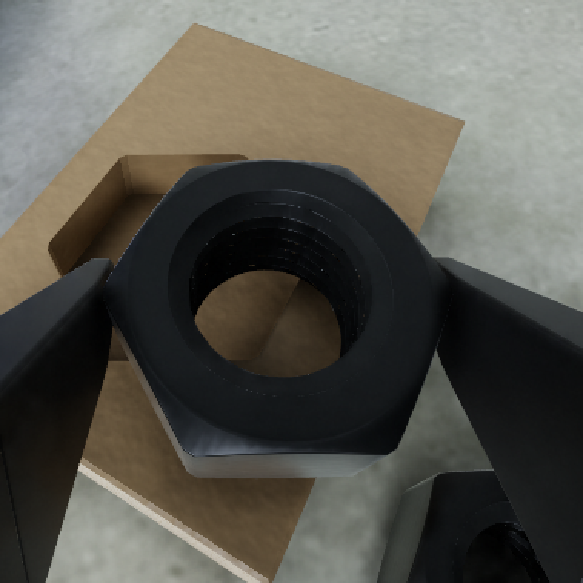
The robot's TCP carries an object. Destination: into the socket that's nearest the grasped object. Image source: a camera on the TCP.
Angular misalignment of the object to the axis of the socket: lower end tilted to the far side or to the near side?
Far side
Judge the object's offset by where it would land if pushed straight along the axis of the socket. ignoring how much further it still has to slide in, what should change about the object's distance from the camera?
make it farther
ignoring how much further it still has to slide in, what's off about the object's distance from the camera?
it's too close
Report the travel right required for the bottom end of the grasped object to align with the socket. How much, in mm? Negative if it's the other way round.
-19.7
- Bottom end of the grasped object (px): (264, 340)
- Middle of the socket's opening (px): (181, 245)
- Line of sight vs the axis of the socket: 30°
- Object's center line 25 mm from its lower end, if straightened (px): (276, 289)
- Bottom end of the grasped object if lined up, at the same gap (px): (181, 242)
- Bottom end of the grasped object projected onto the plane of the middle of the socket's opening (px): (263, 343)
